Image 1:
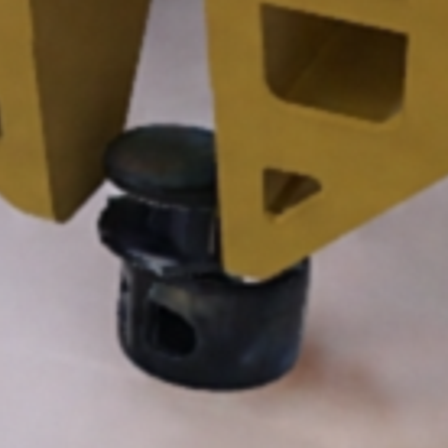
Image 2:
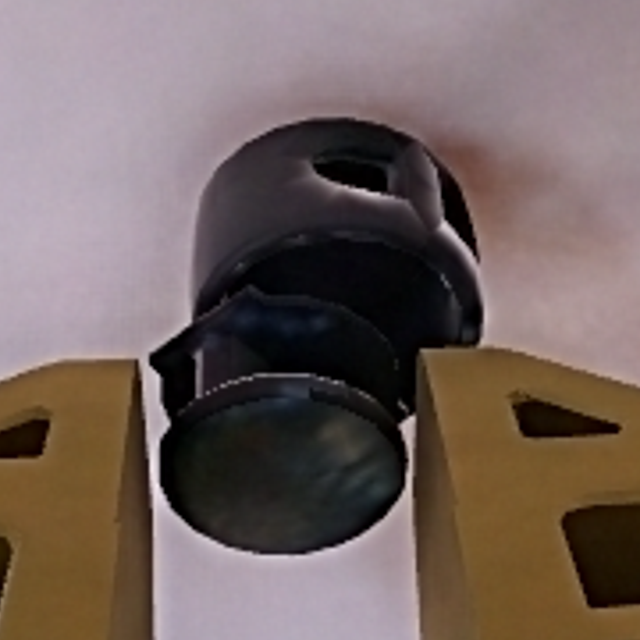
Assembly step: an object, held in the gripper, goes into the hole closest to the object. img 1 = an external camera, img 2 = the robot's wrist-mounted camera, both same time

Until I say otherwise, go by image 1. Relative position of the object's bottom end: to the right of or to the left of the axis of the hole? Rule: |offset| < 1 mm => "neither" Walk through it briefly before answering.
Leading end at (174, 237), hole at (218, 245)
Gap along the axis ≈ 1.0 mm
Pushed straight in, it lands at (173, 247)
Its miss has a component of 44.7 px to the left
Scale that way ≈ 11.66 px/mm
Offset = 44.7 / 11.66 = 3.8 mm
=> left

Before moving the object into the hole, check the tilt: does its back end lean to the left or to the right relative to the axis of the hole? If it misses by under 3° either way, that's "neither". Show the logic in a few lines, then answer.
Leading end at (174, 237)
10 mm back along its center line: (183, 130)
If it were straight, that would be at (183, 129)
The difference has a component of 0.0 px to the right
At about 12.09 px/mm, that's 0.0 / 12.09 = 0.0 mm
Its back end leans asin(0.0 / 10) = 0° that way
=> neither

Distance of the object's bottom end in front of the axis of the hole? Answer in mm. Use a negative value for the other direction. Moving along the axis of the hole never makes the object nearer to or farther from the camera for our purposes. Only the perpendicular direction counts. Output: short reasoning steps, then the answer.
Image 1: leading end at (174, 237), hole at (218, 245)
Image 2: leading end at (279, 380), hole at (338, 335)
Let g be the gap along the axis, d the offset away from image 1's camera, and s the offset to the right in image 1
s ≈ -3.8 mm
In image 1 it looks 0.3 mm out along the axis: 0.9 g + 0.44 d = 0.3
In image 2 it looks 2.3 mm out along the axis: 0.66 g - 0.73 d - 0.18 s = 2.3
Solving: g = 1.0 mm, d = -1.3 mm
=> 1.3

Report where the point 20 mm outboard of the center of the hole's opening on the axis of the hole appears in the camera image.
(239, 25)

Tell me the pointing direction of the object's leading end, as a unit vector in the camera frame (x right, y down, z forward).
[-0.13, 0.81, 0.57]

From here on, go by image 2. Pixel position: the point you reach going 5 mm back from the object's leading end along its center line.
(282, 444)

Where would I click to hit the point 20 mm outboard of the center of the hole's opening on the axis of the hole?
(357, 612)

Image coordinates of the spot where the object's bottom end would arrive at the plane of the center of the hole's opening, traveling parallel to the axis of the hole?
(279, 368)
